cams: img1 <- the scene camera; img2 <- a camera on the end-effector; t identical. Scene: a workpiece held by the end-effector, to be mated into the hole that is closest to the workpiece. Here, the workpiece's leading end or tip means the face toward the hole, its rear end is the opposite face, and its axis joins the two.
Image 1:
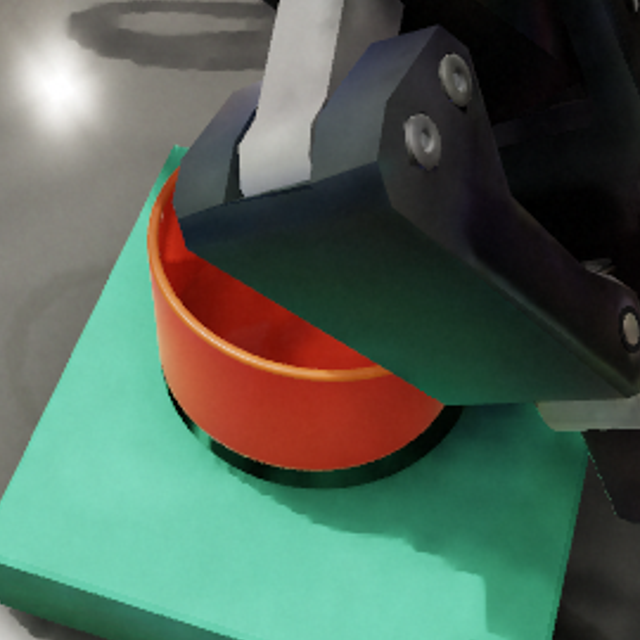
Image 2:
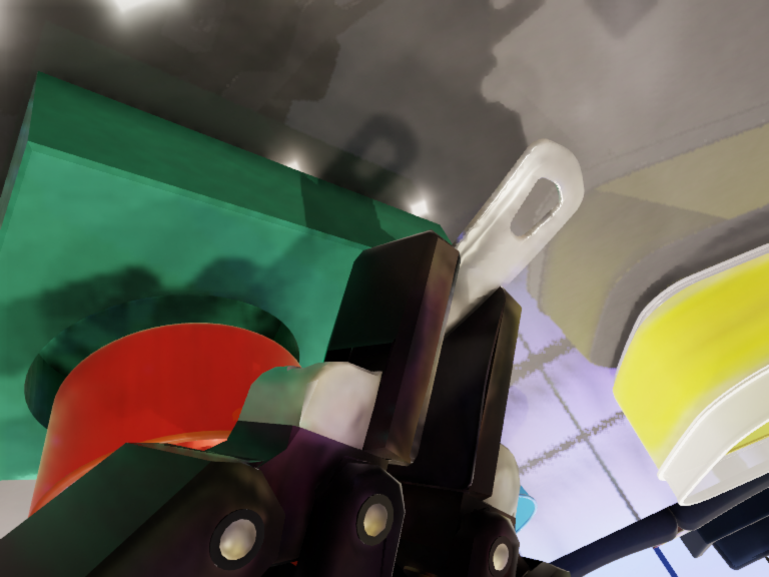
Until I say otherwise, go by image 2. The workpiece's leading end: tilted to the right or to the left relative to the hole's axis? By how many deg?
right, 4°

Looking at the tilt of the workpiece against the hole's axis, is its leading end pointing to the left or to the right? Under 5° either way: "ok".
ok

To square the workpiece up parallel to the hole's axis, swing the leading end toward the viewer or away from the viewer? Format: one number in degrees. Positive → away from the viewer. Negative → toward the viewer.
-4

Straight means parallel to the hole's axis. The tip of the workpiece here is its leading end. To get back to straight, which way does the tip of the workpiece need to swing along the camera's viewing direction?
Toward the camera

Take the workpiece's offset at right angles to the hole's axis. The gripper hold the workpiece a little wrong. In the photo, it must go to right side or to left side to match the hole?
Left side

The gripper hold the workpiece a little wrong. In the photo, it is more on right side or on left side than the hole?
Right side

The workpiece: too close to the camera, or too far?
Too far

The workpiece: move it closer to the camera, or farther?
Closer
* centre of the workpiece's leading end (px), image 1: (304, 349)
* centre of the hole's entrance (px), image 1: (316, 346)
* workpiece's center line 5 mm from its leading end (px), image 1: (307, 333)
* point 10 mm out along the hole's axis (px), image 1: (318, 318)
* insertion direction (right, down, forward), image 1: [0.05, 0.52, 0.85]
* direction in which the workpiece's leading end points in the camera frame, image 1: [-0.02, 0.58, 0.81]
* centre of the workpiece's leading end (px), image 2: (189, 400)
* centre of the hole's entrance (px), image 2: (175, 383)
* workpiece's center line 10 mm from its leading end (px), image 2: (191, 432)
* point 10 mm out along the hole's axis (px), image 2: (179, 416)
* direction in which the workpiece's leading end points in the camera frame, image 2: [-0.29, -0.66, 0.70]
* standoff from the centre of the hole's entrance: 4 mm
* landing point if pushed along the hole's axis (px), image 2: (188, 387)
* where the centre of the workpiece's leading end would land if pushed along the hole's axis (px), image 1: (304, 360)

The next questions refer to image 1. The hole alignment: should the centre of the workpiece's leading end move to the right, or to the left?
right

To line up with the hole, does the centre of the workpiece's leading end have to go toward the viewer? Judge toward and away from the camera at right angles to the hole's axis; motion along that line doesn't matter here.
no
